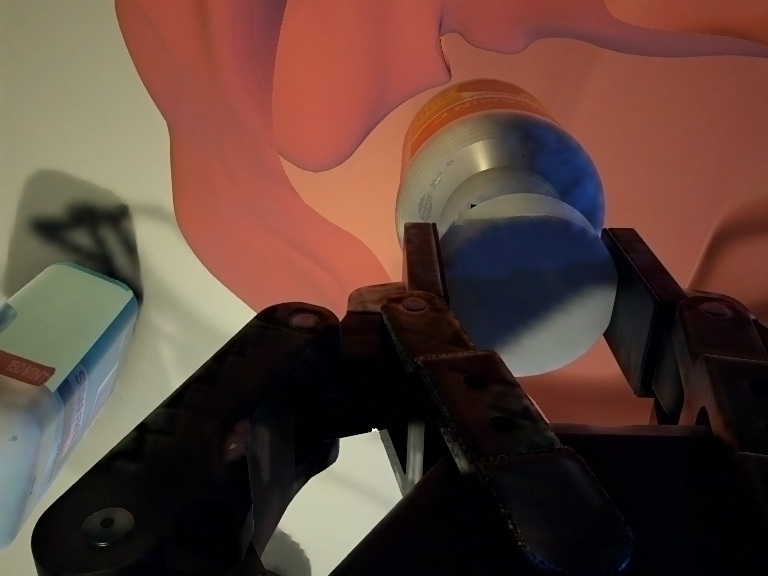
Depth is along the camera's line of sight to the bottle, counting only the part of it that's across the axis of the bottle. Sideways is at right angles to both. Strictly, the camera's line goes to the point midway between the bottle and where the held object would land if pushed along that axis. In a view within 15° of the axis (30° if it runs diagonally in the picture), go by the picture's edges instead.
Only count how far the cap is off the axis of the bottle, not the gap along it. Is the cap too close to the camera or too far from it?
Too far

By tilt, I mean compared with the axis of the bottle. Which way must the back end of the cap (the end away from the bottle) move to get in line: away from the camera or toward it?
Toward it

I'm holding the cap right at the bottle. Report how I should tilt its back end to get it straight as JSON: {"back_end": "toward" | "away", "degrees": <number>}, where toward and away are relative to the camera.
{"back_end": "toward", "degrees": 5}

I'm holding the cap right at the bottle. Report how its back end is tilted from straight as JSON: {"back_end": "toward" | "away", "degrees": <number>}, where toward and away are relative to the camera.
{"back_end": "away", "degrees": 5}
